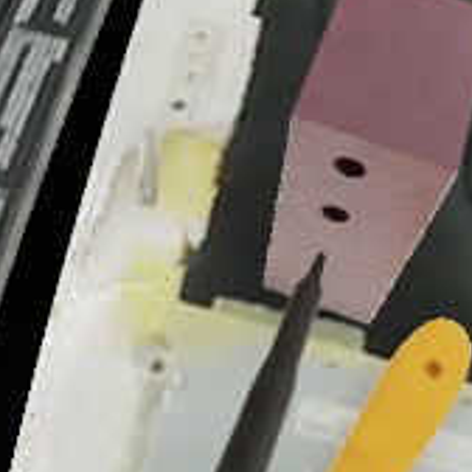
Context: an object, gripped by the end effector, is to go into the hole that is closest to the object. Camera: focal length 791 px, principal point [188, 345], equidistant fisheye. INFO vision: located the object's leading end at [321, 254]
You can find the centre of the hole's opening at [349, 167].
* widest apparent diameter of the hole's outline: 34 px
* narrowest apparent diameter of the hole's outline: 17 px
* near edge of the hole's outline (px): [352, 159]
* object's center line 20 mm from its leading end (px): [283, 360]
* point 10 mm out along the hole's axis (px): [332, 216]
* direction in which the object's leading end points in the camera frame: [0.36, -0.87, 0.34]
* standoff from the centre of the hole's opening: 15 mm
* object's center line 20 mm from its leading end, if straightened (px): [282, 363]
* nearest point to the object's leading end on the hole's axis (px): [323, 243]
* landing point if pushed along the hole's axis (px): [348, 179]
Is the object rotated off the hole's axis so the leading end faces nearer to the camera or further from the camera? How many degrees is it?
4° further
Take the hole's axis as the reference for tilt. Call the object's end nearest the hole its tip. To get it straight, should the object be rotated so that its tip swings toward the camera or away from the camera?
Toward the camera
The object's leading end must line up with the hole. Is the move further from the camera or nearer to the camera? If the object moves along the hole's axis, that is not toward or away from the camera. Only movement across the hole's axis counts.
nearer
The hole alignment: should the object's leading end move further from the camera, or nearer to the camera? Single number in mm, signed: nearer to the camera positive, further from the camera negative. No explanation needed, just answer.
+4
